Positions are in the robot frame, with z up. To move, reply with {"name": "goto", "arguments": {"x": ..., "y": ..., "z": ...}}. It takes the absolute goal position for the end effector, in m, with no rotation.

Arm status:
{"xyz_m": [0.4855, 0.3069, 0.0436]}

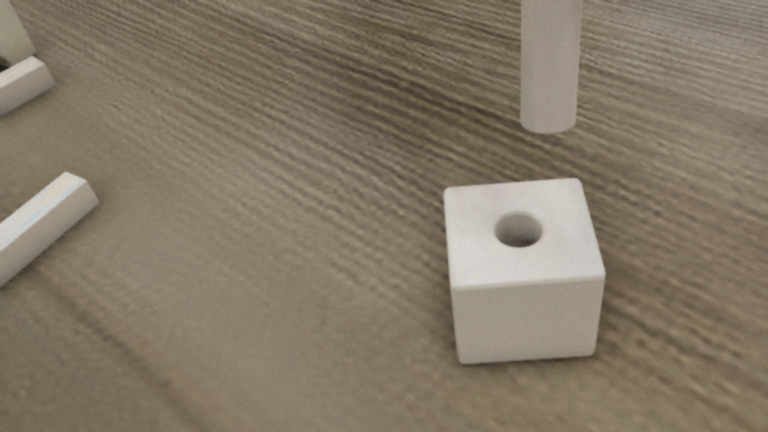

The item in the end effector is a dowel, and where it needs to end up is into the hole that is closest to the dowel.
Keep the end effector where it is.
{"name": "goto", "arguments": {"x": 0.4855, "y": 0.3069, "z": 0.0436}}
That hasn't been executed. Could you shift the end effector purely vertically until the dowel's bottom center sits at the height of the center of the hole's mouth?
{"name": "goto", "arguments": {"x": 0.4855, "y": 0.3069, "z": 0.0104}}
